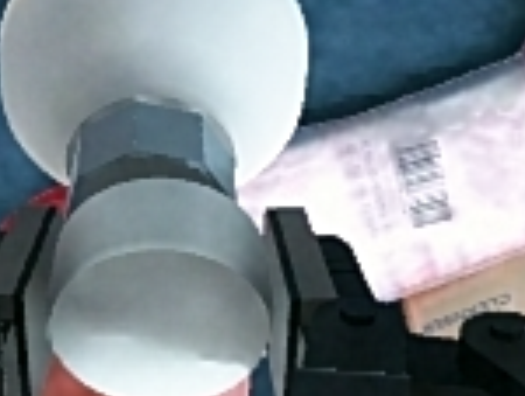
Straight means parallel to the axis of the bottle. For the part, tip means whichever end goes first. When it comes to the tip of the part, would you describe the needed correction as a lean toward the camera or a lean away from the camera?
Toward

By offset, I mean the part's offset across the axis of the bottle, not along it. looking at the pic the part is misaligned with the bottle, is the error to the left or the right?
to the right

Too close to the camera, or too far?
Too far.
